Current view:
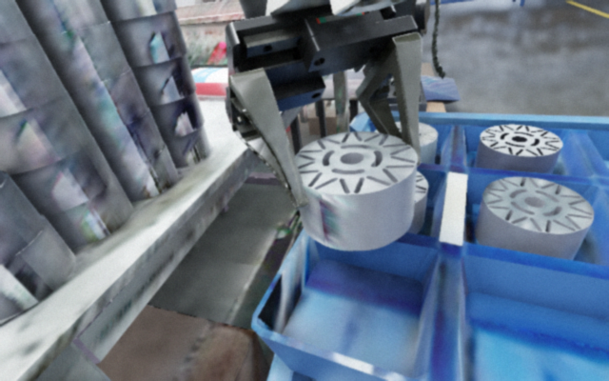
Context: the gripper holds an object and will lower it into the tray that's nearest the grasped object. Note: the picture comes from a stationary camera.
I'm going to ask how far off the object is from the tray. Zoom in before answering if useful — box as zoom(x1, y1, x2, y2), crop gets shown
zoom(130, 51, 460, 381)
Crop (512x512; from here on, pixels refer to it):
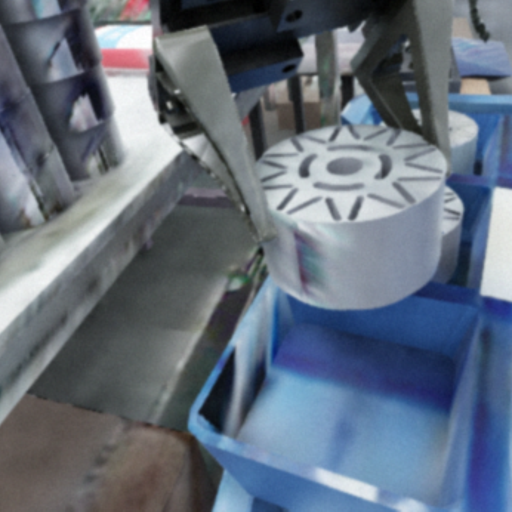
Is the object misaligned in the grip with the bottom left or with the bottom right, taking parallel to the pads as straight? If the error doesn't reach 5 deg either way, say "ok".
ok
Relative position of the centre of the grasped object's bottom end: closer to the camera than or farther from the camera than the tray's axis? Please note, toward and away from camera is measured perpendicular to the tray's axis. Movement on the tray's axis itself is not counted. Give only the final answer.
Farther
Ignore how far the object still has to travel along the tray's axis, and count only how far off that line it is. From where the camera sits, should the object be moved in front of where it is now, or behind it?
in front
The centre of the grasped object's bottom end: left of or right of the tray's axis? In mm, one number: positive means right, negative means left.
4
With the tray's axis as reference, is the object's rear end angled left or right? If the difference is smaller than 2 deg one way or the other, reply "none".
none
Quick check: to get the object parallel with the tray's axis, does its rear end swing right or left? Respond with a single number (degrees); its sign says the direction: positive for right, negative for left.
1.0
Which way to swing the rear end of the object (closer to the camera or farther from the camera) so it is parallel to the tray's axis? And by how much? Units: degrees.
Closer, 0.3 deg
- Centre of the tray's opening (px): (346, 362)
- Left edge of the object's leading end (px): (265, 252)
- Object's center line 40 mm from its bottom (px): (344, 167)
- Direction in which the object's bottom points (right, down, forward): [0.14, 0.81, 0.56]
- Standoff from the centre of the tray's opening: 49 mm
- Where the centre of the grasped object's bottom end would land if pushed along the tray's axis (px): (353, 324)
